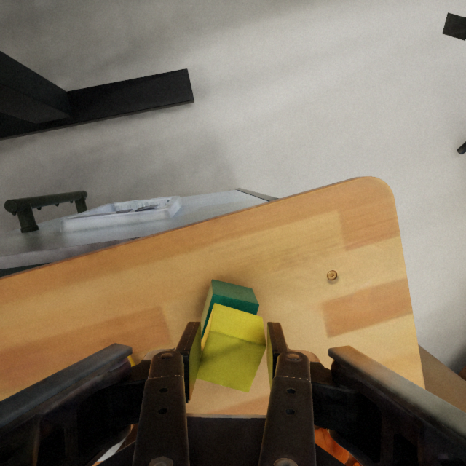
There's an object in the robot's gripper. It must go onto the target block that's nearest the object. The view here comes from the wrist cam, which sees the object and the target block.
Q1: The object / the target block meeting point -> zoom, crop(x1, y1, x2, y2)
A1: crop(150, 260, 280, 390)
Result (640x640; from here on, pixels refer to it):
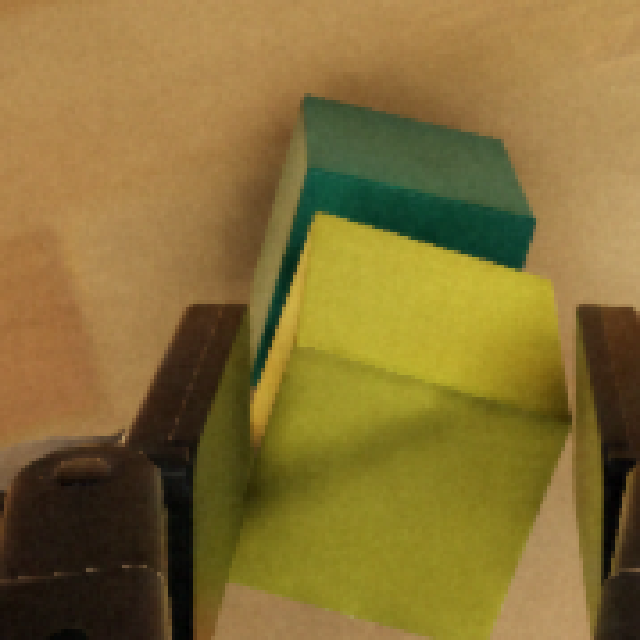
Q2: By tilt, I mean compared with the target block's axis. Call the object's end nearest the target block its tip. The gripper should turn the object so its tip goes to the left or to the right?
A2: So the tip goes to the left.
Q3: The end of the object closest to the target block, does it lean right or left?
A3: It leans right.
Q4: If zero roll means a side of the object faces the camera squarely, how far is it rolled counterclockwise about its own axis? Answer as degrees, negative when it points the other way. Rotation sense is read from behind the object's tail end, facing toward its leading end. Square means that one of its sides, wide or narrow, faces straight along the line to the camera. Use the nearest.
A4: -15
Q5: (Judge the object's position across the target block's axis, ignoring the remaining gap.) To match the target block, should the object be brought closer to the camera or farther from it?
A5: Closer
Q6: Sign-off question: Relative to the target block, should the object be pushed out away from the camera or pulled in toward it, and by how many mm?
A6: In toward the camera, 3 mm
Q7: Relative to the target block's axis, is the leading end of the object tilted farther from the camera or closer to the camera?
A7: closer
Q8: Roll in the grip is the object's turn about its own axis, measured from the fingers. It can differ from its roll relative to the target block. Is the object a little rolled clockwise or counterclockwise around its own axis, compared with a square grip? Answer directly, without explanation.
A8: clockwise
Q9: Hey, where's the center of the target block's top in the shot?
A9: (393, 304)
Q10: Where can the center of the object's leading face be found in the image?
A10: (398, 348)
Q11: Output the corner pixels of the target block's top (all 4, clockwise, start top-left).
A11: (307, 166), (540, 219), (475, 437), (246, 389)
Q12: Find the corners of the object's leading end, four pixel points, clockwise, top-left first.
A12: (316, 208), (553, 278), (477, 483), (247, 417)
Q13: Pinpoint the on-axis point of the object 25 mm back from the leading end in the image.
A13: (392, 480)
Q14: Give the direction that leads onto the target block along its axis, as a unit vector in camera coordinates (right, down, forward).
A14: [-0.09, -0.17, 0.98]
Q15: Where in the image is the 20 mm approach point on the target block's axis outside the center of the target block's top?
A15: (407, 386)
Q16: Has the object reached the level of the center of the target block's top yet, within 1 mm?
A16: no
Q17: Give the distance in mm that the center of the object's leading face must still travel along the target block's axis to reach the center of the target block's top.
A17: 5 mm
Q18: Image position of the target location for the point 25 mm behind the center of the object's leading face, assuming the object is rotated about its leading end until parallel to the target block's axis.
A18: (418, 463)
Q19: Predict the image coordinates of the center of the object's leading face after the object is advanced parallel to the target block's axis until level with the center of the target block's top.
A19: (395, 328)
